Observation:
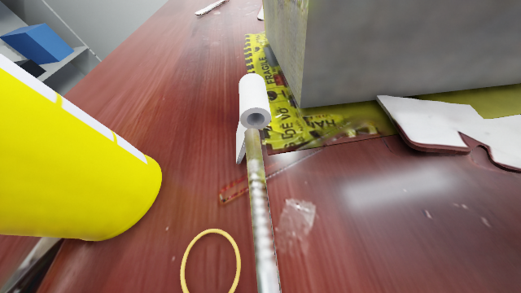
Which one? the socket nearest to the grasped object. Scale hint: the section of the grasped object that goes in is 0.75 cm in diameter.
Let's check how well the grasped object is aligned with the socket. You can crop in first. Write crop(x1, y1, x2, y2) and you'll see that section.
crop(190, 90, 300, 200)
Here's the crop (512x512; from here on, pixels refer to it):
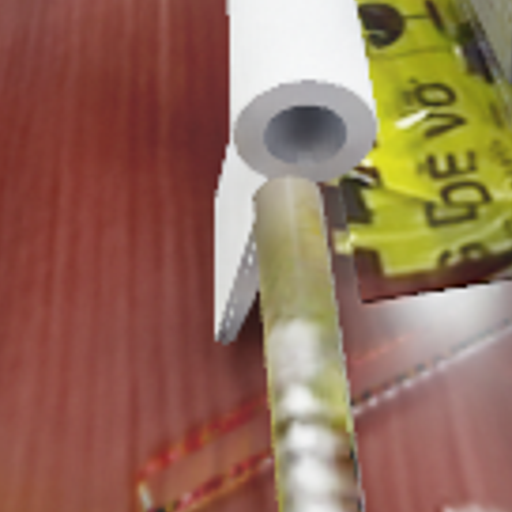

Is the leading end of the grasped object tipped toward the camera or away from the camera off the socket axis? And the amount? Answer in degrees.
toward, 6°

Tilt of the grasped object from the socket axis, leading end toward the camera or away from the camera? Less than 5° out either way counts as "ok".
toward

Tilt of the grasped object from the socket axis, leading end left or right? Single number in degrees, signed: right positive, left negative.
-2

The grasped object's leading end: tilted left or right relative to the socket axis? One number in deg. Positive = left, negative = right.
2

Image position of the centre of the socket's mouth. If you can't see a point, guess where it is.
[305, 136]

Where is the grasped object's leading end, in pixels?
[286, 196]

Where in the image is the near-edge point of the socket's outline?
[303, 104]

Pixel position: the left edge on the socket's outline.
[263, 140]

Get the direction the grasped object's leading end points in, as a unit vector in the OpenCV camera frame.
[-0.13, -0.87, 0.47]

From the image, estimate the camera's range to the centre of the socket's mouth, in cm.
8.2 cm

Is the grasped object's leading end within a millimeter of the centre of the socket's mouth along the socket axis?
no

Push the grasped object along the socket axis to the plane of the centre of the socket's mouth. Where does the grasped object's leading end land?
[281, 136]
